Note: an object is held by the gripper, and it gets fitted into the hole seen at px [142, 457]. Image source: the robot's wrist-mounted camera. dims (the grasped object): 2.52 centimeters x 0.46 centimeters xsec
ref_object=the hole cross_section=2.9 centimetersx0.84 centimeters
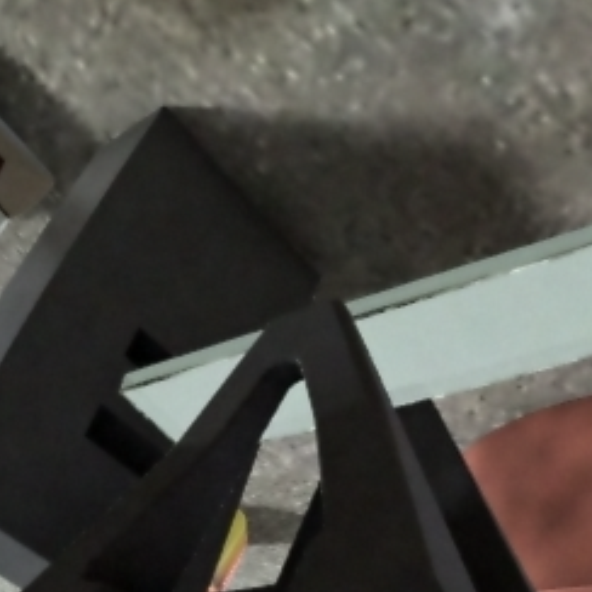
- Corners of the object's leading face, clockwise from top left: (124, 374), (195, 441), (191, 459), (118, 391)
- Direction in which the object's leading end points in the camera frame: [-0.87, 0.27, 0.41]
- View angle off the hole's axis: 38 deg
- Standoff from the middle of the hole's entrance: 6 mm
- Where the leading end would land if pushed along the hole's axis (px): (142, 422)
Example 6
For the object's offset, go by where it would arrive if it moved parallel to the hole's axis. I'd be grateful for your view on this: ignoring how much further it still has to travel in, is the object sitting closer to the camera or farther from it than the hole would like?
farther
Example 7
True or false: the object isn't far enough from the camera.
False
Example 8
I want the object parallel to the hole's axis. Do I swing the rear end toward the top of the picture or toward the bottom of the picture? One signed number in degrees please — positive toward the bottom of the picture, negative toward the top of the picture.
1
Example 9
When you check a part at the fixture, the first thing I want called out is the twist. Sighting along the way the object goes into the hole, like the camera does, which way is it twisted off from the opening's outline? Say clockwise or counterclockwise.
counterclockwise
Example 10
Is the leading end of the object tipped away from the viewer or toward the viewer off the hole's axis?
Toward
